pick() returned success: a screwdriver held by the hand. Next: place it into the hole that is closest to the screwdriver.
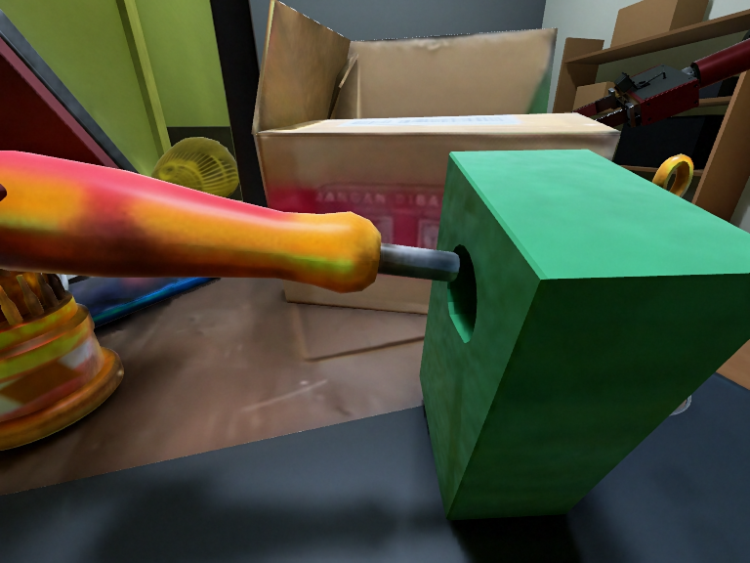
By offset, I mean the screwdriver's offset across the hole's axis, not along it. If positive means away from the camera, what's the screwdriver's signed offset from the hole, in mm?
-7.5 mm

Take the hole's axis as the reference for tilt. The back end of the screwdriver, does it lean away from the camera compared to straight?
No

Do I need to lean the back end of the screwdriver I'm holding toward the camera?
No.

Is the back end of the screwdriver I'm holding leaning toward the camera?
Yes.

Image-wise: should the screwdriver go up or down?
Down

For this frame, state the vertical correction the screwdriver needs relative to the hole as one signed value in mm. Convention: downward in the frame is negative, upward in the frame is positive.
-5.8 mm

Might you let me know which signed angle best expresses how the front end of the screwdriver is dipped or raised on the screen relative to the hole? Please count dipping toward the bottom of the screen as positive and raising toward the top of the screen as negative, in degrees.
+8°

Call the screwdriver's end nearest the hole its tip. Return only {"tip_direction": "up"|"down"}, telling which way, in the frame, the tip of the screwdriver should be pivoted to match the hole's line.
{"tip_direction": "up"}
